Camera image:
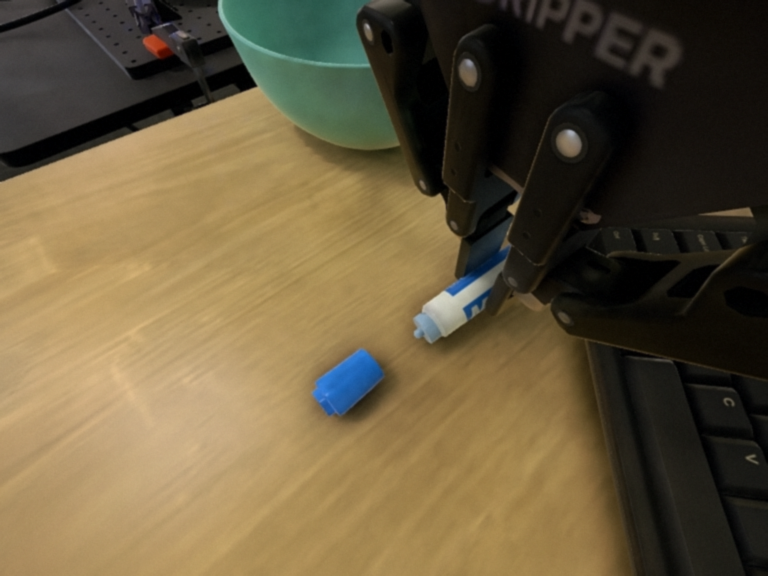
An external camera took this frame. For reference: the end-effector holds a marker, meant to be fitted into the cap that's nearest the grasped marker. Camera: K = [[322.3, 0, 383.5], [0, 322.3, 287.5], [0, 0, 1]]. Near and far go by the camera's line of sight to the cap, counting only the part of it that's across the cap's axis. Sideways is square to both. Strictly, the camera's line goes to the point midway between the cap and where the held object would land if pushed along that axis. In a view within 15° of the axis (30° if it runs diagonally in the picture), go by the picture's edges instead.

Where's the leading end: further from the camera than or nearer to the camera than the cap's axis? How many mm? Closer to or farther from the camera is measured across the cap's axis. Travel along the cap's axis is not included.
Unclear from this view: somewhere between 11.0 mm nearer and 0.0 mm. I'd look again from closer, or from another side.
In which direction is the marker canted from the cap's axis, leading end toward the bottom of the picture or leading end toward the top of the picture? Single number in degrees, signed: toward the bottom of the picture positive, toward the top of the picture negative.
-5.0
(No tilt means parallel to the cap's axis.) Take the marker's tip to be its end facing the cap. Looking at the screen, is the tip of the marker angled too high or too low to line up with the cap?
Too high
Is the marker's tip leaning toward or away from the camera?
It's leaning away from the camera.
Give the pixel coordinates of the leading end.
(414, 336)
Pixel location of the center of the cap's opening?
(372, 362)
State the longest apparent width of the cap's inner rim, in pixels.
33 px
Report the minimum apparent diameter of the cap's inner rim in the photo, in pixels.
6 px
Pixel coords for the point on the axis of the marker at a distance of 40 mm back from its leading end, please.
(484, 286)
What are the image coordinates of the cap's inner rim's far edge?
(370, 364)
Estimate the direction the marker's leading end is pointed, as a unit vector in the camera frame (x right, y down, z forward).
[-0.82, 0.56, -0.14]
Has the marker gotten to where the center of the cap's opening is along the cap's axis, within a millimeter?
no
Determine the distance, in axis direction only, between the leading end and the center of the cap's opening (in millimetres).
21.6 mm
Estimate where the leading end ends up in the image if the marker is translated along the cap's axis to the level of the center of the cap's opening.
(378, 368)
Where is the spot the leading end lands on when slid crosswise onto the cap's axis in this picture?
(408, 331)
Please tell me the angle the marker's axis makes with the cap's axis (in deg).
12.1 degrees
